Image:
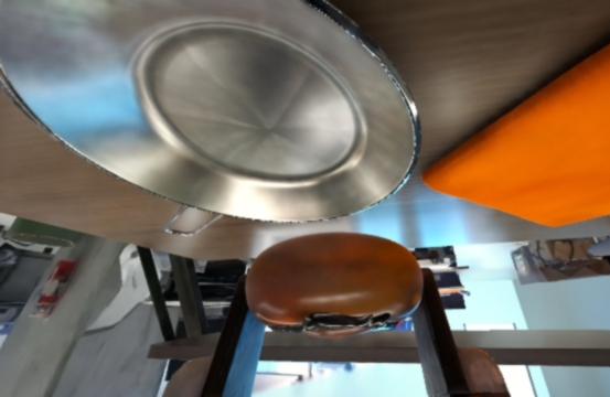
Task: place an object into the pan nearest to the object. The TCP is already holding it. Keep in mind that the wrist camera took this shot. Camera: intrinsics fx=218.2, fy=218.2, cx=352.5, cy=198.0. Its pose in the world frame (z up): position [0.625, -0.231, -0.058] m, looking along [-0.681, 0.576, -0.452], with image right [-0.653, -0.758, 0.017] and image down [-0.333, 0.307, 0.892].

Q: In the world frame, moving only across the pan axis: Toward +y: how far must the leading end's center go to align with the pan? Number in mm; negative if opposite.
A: 16.4

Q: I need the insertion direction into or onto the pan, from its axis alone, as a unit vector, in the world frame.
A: [0.00, 0.00, -1.00]

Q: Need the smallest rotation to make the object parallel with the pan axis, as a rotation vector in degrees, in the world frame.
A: [-4, -3, 0]

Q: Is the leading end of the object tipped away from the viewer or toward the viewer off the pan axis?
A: Away

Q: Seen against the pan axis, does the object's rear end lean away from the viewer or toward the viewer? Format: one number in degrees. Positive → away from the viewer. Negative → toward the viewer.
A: -5

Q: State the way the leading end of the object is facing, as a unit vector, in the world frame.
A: [-0.06, 0.08, -1.00]

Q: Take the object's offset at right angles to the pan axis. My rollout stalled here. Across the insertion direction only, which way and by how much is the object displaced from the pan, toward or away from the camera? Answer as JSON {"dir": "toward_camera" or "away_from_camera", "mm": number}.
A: {"dir": "away_from_camera", "mm": 4.4}

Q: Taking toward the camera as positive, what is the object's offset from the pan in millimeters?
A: -4.4 mm

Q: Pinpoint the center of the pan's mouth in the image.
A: (261, 168)

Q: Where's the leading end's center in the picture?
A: (336, 255)

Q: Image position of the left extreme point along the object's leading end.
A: (267, 252)

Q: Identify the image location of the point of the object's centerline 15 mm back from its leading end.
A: (336, 293)

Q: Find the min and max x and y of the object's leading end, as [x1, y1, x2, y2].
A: [267, 228, 402, 271]

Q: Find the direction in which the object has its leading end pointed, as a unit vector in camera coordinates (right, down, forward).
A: [-0.04, -0.85, 0.53]

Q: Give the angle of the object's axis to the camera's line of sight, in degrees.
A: 72

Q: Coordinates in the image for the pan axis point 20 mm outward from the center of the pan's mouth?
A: (252, 210)

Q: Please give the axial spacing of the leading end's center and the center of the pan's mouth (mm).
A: 35.7

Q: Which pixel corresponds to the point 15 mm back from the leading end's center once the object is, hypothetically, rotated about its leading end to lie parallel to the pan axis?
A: (336, 293)

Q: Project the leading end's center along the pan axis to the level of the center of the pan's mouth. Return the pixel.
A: (337, 183)
